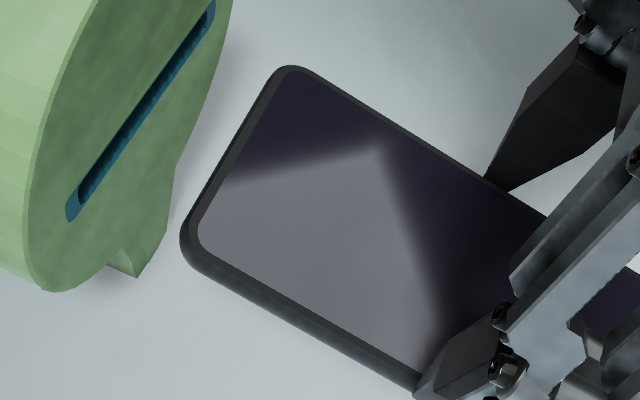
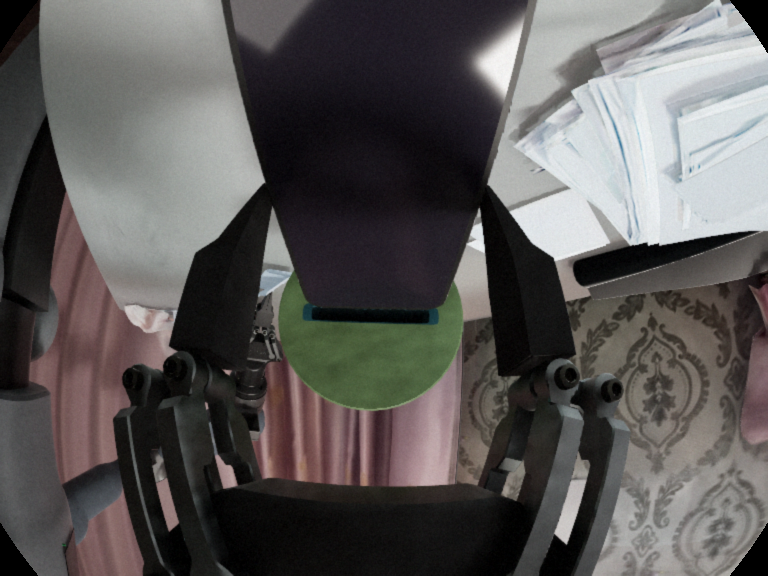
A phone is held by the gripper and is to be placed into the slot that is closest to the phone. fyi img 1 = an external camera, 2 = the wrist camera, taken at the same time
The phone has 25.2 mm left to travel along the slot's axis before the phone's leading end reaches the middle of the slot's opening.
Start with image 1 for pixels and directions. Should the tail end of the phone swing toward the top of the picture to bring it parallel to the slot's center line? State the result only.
yes
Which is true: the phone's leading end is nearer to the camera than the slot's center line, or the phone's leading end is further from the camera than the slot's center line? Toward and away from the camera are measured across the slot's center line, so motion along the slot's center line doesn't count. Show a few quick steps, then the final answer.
Image 1: leading end at [228, 145], slot at [148, 101]
Image 2: leading end at [375, 303], slot at [370, 314]
Let g be the gap along the axis, d the offset away from image 1's camera, and s the offset downward in image 1
s ≈ 2.5 mm
In image 1 it looks 23.4 mm out along the axis: 0.95 g + 0.31 d = 23.4
In image 2 it looks 5.5 mm out along the axis: 0.23 g + 0.85 d + 0.47 s = 5.5
Solving: g = 25.2 mm, d = -1.7 mm
Final answer: nearer
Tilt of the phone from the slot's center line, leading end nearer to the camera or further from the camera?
nearer
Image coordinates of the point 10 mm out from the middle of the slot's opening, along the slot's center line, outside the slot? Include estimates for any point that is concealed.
[182, 115]
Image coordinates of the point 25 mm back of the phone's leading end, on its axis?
[308, 193]
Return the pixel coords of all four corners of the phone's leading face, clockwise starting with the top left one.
[278, 60], [178, 230], [171, 242], [269, 75]
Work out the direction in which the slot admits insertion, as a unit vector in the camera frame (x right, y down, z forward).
[-0.92, -0.40, 0.07]
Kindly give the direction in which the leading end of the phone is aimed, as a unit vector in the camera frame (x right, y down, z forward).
[-0.85, -0.51, -0.14]
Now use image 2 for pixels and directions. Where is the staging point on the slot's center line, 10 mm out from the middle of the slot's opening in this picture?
[370, 310]
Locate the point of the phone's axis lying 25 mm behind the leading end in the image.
[375, 275]
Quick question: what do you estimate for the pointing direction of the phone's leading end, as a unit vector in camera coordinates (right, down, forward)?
[-0.02, 0.53, 0.85]
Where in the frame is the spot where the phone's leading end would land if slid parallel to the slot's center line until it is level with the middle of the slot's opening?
[375, 314]
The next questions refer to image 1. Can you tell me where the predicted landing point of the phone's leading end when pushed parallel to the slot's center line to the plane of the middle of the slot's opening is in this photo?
[143, 108]
